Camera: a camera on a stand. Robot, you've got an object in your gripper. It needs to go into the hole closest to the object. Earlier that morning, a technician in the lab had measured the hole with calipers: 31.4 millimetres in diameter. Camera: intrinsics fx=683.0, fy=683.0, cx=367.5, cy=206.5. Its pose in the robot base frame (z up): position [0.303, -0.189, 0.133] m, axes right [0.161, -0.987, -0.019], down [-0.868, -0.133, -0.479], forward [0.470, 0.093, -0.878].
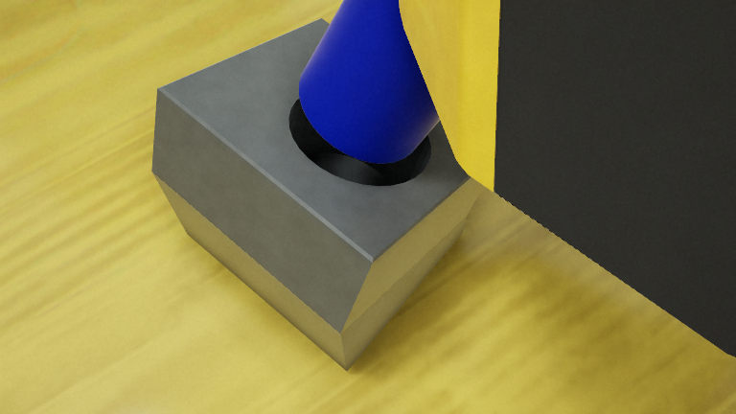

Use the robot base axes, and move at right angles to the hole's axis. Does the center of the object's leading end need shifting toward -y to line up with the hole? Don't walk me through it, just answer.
yes
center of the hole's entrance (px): (361, 132)
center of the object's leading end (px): (360, 109)
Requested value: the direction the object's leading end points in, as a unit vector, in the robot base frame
[-0.17, 0.44, -0.88]
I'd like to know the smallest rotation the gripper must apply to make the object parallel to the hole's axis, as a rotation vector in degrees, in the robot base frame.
[-11, 5, 5]
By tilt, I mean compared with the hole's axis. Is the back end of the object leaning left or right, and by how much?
Right, 12°
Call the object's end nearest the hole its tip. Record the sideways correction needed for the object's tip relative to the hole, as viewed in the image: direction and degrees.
Right, 12°
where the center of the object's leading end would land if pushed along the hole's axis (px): (354, 126)
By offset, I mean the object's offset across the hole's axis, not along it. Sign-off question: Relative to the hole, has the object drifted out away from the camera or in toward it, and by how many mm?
Out away from the camera, 1 mm
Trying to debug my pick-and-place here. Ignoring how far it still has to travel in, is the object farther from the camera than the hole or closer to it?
Farther
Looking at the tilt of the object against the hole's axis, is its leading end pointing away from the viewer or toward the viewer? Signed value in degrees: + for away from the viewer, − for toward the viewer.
5
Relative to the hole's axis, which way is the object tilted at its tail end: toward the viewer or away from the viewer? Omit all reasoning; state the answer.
toward
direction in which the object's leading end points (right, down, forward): [-0.45, 0.51, 0.73]
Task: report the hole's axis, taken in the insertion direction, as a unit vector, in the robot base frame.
[-0.29, 0.24, -0.93]
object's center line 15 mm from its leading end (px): (393, 61)
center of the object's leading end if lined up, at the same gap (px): (367, 115)
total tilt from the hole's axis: 13°
